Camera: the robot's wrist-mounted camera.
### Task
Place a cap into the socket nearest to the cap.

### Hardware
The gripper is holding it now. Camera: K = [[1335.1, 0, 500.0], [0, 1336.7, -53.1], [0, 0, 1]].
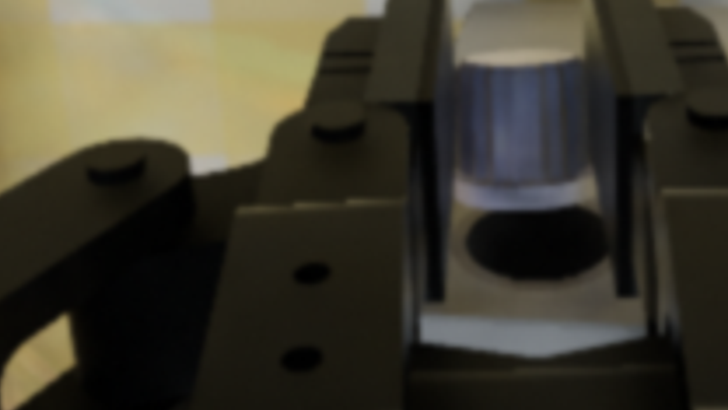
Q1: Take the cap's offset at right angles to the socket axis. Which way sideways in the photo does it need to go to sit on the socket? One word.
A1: right
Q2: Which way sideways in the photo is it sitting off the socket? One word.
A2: left
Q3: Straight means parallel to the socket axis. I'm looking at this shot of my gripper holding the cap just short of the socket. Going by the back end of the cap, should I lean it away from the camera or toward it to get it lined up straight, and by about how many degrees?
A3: Toward the camera, 17°
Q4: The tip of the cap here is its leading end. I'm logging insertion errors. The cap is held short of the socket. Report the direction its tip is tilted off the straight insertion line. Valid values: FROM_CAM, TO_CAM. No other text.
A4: TO_CAM
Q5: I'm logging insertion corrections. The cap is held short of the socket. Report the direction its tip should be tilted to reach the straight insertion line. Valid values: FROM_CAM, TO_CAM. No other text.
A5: FROM_CAM
